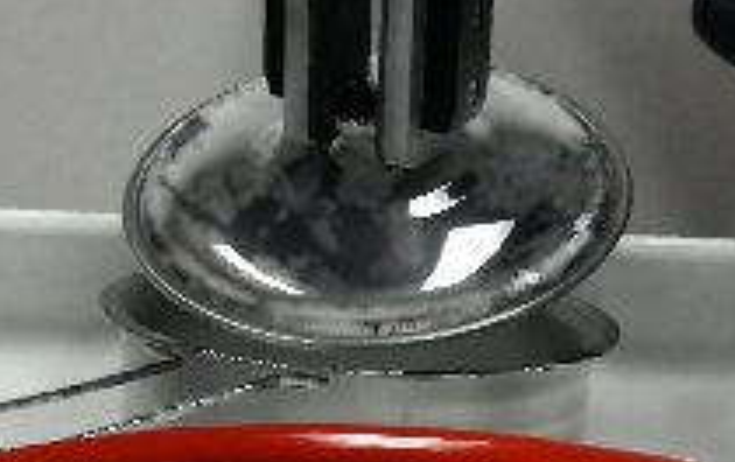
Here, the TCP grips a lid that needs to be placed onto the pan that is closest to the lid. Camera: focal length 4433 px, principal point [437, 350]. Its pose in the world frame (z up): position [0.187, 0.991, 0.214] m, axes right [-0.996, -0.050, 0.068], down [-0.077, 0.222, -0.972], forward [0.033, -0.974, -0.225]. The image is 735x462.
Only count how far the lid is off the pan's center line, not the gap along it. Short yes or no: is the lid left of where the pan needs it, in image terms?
No
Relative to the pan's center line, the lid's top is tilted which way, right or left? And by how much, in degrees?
Left, 6.2 deg
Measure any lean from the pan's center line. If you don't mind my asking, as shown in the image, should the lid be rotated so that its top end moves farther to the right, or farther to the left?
Its top end should move 6.2° farther to the right.
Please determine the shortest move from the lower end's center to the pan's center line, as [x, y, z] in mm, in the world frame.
[2.2, -4.2, 0.0]
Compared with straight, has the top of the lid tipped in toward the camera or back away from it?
It has tipped 23.7 degrees in toward the camera.
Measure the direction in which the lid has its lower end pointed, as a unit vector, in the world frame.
[-0.09, -0.41, -0.91]
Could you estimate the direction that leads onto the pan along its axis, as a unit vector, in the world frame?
[0.00, 0.00, -1.00]
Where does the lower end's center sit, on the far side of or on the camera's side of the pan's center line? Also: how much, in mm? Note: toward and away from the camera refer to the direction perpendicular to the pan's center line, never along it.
Hard to tell from this view: somewhere between 6.0 mm to the camera's side and 7.0 mm to the far side. A closer look or another angle would help.
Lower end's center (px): [377, 203]
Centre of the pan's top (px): [359, 311]
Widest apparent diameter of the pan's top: 519 px
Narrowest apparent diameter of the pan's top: 115 px
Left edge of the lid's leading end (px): [123, 209]
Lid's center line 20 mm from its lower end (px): [371, 113]
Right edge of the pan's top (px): [622, 328]
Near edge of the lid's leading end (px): [380, 355]
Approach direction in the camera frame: [-0.07, 0.97, 0.23]
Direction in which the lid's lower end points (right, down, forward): [0.05, 0.80, 0.60]
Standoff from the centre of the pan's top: 21.8 mm
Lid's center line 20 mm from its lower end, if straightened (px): [384, 97]
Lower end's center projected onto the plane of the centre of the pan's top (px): [369, 317]
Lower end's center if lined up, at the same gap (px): [367, 198]
